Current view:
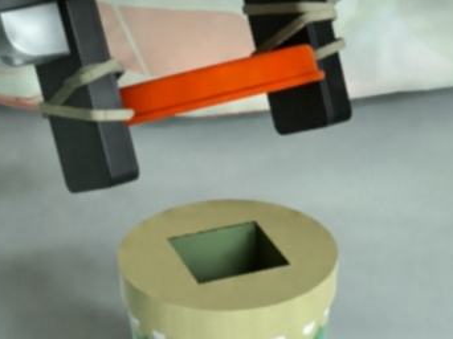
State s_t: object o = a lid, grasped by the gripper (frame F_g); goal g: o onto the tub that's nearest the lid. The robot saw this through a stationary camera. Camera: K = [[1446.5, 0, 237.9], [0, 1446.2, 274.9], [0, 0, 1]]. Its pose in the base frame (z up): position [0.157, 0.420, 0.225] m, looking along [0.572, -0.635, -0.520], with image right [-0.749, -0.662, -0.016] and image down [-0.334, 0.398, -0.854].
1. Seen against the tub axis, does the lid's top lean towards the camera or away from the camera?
away
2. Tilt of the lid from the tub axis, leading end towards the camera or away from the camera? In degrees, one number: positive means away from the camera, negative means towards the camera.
-24
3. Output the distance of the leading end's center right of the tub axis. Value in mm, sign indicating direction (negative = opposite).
-4.1
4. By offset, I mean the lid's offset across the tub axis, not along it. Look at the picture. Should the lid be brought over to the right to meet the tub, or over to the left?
right
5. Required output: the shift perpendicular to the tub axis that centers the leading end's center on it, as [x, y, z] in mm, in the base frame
[-12.7, 7.5, 0.0]
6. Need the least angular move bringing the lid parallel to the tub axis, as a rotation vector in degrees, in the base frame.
[-9, -25, 0]
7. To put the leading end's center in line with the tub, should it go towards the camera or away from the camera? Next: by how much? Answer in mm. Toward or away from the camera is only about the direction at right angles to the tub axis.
towards, 14.1 mm
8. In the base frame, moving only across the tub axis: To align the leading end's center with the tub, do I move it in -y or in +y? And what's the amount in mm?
+y, 7.5 mm
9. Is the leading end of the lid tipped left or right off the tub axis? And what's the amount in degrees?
right, 12 deg
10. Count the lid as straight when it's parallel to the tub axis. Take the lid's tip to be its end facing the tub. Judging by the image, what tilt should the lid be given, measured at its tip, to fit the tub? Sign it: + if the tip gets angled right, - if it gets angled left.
-12°
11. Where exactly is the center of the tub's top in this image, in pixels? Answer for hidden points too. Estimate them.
(227,251)
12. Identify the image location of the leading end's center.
(204,106)
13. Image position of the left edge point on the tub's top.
(117,254)
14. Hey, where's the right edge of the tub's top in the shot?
(338,248)
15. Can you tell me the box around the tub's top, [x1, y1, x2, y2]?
[118, 199, 336, 310]
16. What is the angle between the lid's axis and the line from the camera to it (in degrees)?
90 deg
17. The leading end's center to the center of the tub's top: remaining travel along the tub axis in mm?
27.0 mm
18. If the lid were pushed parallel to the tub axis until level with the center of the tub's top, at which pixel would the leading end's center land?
(207,219)
